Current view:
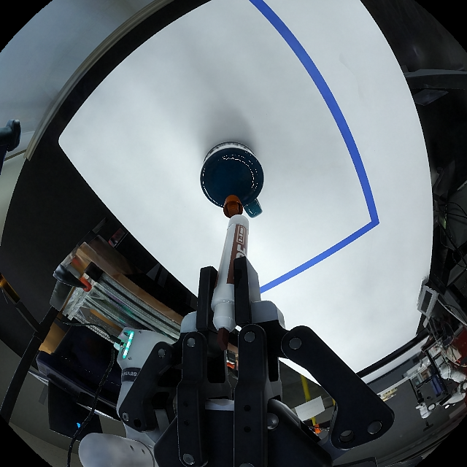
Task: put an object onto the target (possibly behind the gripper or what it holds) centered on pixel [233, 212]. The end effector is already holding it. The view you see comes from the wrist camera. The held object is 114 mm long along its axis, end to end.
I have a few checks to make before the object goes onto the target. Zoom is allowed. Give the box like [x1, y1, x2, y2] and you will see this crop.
[180, 160, 280, 260]
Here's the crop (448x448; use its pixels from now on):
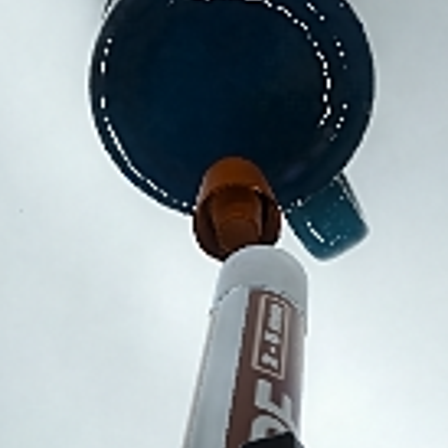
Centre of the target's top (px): (238, 235)
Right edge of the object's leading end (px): (308, 282)
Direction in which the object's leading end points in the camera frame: [0.09, -0.52, 0.85]
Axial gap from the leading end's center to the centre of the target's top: 0.011 m
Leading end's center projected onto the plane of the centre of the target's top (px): (259, 262)
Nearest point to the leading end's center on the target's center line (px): (240, 256)
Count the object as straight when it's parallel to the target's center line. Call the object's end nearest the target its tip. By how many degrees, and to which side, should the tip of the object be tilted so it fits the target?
8° to the left
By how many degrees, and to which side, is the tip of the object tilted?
8° to the right
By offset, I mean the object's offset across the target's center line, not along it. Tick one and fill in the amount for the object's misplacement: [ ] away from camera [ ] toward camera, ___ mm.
Away from camera, 7 mm
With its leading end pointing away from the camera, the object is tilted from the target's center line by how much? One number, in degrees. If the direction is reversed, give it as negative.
-2
